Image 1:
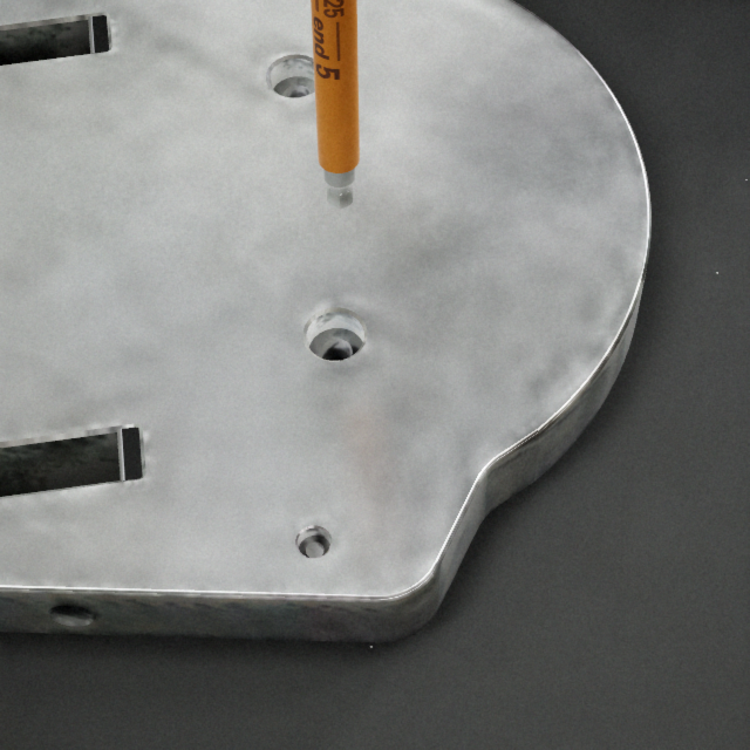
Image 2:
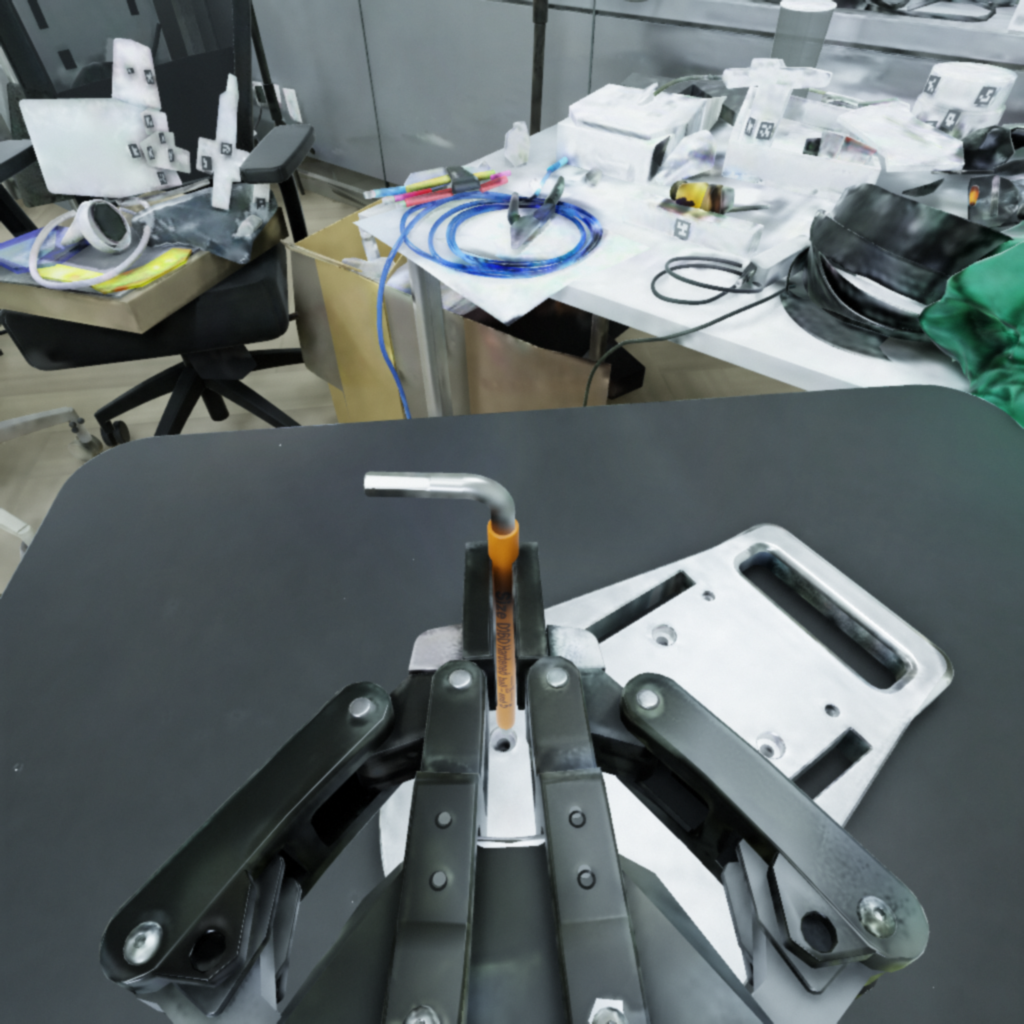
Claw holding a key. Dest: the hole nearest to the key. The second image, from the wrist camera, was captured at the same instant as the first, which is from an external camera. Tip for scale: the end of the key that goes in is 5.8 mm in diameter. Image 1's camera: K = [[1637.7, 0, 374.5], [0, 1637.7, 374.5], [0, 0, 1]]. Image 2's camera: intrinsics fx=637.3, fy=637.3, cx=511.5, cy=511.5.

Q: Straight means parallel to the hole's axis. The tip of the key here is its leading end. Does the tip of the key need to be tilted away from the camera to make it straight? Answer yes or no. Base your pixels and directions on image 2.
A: no
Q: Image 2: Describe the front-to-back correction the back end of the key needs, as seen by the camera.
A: Leaning away from the camera
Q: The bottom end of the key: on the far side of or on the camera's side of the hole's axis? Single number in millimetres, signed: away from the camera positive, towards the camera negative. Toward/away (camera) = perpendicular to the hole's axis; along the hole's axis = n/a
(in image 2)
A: -9.9
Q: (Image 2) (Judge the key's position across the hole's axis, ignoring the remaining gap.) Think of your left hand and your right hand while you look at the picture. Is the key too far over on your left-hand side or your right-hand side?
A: It's too far over on the right-hand side.
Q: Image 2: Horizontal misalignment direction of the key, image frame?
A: right
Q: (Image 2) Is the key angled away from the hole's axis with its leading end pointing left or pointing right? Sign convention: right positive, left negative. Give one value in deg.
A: 0
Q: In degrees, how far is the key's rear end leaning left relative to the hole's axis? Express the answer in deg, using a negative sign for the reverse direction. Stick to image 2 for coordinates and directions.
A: 0
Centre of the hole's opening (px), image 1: (335, 334)
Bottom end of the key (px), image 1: (340, 201)
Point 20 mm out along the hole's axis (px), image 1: (329, 277)
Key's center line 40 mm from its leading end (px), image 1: (335, 40)
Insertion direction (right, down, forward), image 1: [0.03, 0.53, 0.85]
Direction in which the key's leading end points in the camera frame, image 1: [0.00, 0.60, 0.80]
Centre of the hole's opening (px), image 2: (503, 739)
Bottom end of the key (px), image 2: (505, 730)
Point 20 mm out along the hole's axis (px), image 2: (502, 719)
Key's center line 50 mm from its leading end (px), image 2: (504, 680)
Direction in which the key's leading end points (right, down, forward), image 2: [0.00, 0.62, 0.79]
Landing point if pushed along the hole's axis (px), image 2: (507, 760)
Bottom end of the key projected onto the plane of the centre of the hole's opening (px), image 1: (347, 294)
